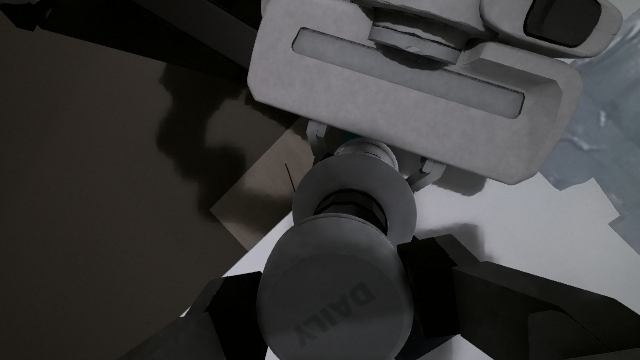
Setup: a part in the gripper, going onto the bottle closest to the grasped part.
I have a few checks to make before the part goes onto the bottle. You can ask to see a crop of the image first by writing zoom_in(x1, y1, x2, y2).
zoom_in(180, 100, 440, 360)
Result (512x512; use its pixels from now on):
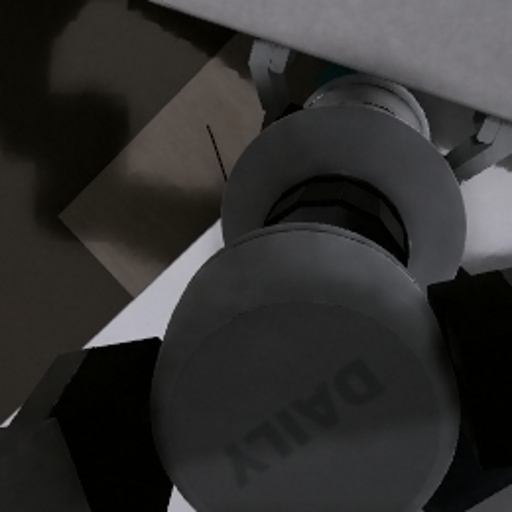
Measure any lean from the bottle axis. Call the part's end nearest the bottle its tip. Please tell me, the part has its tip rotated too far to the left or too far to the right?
Too far to the left.
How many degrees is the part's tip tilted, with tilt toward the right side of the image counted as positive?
-8°
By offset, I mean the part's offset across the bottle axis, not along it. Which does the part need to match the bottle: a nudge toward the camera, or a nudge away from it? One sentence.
It needs a nudge away from the camera.
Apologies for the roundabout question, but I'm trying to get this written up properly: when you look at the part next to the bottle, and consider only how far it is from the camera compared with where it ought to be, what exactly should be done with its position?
Move it farther from the camera
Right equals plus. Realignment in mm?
1 mm
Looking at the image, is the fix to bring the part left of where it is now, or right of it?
The fix is to bring it right.
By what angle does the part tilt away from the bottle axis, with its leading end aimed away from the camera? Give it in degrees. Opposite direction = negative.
4
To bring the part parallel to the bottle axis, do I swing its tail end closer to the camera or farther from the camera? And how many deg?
farther, 4°
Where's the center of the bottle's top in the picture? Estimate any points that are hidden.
(326, 275)
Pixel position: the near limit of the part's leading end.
(333, 224)
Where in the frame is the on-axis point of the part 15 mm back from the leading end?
(302, 408)
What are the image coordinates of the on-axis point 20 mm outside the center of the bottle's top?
(314, 322)
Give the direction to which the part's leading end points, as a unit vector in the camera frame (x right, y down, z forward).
[0.04, -0.17, 0.98]
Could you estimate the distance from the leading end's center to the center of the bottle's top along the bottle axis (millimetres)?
34 mm
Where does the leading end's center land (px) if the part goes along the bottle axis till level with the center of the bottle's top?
(325, 261)
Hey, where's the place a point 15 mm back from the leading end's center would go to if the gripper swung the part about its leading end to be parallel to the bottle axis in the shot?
(284, 412)
